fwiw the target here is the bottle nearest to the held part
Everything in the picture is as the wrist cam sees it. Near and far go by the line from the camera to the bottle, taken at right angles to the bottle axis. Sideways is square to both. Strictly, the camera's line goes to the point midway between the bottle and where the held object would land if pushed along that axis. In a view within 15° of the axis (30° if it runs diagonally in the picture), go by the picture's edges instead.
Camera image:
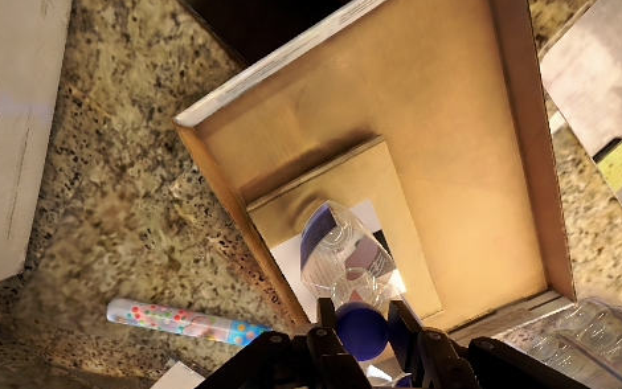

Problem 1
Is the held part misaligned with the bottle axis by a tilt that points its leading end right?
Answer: no

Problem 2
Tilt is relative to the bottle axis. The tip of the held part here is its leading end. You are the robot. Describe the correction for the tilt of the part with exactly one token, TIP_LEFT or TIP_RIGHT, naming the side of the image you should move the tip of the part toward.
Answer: TIP_RIGHT

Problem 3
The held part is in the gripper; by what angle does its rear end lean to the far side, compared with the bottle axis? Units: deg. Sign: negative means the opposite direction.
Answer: -16

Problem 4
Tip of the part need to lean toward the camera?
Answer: Yes

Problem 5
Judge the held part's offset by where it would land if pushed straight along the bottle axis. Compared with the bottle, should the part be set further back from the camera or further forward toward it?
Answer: Further forward

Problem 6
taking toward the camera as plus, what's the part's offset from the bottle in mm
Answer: -3.2 mm

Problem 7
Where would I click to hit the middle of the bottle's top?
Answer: (358, 301)

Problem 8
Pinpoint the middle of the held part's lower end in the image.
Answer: (355, 324)

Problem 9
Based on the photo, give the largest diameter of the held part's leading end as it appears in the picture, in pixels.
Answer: 51 px

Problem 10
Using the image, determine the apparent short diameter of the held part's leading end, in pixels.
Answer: 49 px

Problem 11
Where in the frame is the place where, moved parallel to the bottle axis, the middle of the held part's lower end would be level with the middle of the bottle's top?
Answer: (350, 309)

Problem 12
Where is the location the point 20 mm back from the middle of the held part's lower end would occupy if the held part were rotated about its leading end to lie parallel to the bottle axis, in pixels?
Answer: (361, 344)
